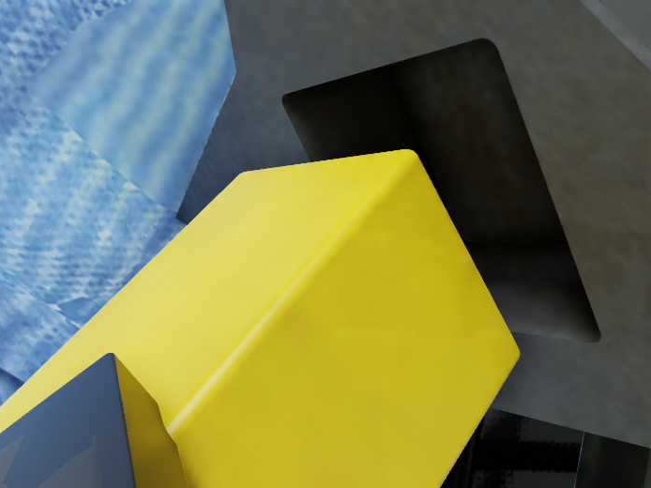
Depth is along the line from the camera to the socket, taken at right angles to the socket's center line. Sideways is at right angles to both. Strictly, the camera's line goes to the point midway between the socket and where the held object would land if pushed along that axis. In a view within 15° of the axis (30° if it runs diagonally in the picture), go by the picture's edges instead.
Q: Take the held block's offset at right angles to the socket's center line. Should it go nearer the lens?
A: Yes
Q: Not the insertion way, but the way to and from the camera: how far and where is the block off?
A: 4.5 mm too far from the camera
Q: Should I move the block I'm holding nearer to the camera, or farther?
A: I should move it nearer.
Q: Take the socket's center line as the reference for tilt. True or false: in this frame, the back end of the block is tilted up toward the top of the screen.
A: False
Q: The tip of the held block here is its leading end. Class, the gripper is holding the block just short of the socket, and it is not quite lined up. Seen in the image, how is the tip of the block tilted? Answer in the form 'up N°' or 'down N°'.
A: up 9°
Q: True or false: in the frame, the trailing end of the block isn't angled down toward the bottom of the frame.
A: False
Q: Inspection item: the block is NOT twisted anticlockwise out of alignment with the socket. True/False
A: True
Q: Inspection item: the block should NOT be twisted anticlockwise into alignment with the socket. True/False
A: False
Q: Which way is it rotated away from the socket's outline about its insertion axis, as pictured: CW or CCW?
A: CW
